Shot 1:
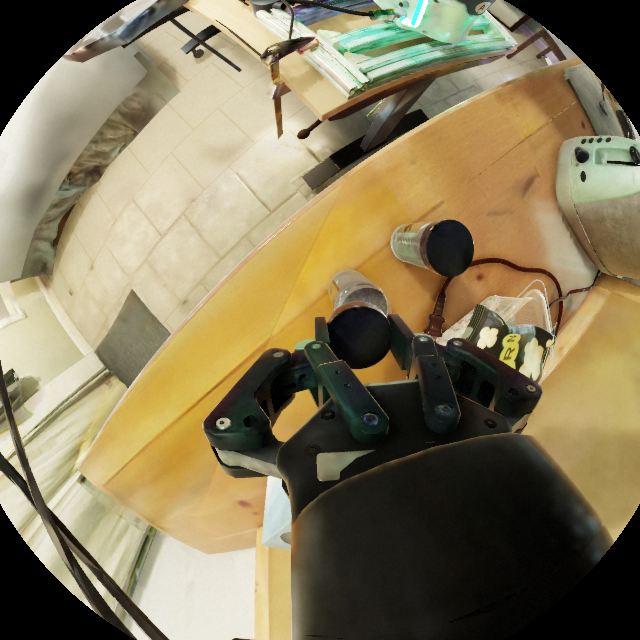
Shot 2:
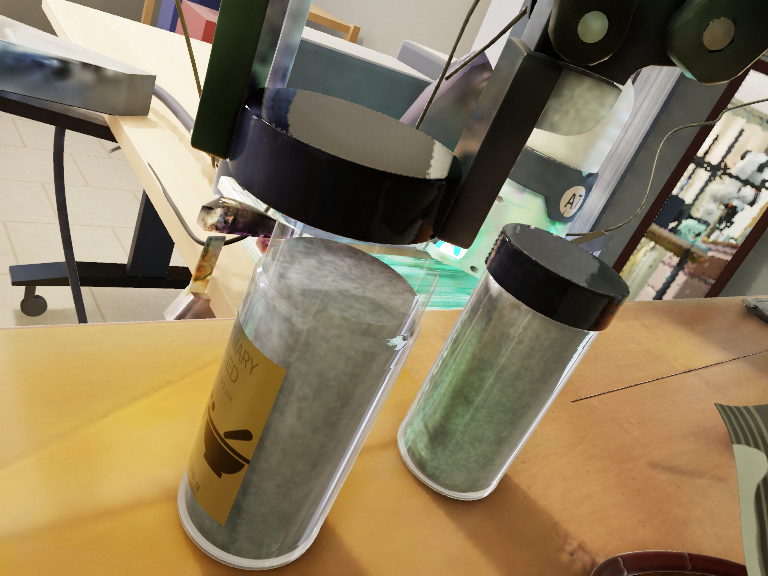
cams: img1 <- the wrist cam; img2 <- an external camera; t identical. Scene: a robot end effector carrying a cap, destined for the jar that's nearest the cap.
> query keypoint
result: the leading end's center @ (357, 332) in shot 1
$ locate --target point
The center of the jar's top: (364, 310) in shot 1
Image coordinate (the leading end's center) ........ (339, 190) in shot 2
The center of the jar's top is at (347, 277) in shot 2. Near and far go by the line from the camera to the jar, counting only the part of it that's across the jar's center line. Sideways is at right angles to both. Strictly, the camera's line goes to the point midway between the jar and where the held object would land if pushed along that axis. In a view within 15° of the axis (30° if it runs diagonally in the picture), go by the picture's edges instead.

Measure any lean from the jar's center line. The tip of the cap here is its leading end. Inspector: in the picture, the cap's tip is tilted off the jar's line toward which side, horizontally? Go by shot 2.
Right

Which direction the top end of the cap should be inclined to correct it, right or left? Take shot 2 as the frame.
It should be inclined to the right.

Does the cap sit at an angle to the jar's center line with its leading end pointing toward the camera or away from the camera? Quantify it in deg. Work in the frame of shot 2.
2° away

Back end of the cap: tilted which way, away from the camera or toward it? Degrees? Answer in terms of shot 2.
Toward the camera, 2°

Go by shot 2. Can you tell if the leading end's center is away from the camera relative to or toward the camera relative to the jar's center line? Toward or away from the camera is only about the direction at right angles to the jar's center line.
toward

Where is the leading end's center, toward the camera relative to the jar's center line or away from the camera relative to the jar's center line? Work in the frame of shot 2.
toward

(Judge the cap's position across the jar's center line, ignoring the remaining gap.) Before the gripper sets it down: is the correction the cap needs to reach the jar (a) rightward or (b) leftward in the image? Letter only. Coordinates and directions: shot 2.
a

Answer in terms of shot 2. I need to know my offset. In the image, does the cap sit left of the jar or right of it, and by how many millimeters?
Left of it, 9 mm

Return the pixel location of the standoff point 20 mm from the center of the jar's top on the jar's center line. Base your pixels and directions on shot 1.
(370, 319)

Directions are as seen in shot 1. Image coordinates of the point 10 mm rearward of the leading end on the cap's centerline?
(359, 338)

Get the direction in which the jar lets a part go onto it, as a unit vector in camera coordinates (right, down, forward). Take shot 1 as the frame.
[-0.05, -0.32, 0.94]

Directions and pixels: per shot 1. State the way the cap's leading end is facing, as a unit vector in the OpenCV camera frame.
[0.01, -0.35, 0.94]

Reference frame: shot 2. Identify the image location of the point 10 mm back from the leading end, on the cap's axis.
(353, 143)

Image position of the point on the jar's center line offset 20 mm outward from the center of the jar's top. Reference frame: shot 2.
(379, 201)

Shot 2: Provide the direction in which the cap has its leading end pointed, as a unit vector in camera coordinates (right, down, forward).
[-0.32, 0.83, 0.46]

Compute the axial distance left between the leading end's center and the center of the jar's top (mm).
22

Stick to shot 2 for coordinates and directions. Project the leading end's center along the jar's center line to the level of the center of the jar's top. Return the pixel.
(304, 278)

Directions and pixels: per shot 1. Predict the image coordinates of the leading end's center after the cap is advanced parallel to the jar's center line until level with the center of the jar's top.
(351, 321)

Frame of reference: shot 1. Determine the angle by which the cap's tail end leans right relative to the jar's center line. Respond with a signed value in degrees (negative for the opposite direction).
-4
